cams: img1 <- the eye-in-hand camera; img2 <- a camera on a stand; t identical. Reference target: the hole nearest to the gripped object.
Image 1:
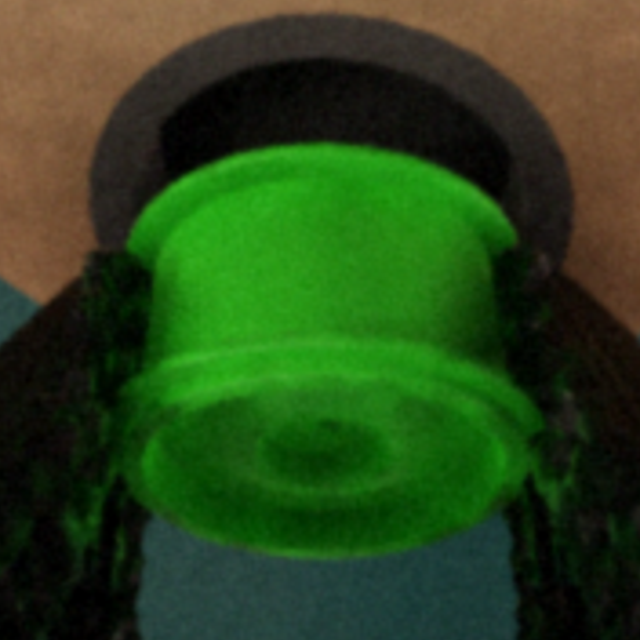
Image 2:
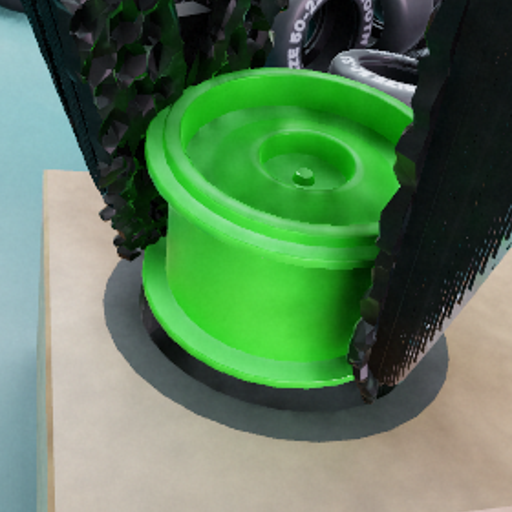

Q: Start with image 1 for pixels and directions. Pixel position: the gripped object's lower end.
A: (322, 266)
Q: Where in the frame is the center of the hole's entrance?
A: (328, 227)
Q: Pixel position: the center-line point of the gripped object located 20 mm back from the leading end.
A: (324, 461)
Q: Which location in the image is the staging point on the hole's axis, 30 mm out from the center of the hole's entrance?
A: (308, 484)
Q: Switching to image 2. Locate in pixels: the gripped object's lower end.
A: (282, 283)
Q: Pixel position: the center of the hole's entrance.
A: (280, 310)
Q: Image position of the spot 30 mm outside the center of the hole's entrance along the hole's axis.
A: (335, 91)
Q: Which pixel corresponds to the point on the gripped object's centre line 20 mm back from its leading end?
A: (308, 153)
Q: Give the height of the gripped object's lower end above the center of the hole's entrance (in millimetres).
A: 4.5 mm
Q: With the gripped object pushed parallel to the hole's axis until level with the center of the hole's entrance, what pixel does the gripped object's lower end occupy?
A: (275, 311)
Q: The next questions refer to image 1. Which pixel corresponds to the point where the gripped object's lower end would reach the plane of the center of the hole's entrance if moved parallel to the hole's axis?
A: (325, 234)
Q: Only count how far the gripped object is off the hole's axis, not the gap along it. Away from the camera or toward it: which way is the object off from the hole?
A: away
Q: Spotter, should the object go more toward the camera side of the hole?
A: Yes
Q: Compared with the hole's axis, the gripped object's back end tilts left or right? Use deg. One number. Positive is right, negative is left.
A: +4
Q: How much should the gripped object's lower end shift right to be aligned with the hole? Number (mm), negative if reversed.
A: +0.2
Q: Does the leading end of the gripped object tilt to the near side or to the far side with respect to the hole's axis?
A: Near side
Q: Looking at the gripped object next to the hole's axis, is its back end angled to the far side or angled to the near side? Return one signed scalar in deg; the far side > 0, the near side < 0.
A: +10
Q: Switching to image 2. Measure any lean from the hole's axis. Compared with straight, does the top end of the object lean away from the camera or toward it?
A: toward
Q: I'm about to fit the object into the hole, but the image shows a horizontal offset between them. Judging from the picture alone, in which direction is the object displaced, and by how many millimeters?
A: Left, 0.7 mm.
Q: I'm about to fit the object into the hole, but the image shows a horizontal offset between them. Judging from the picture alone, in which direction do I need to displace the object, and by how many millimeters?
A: Right, 0.7 mm.
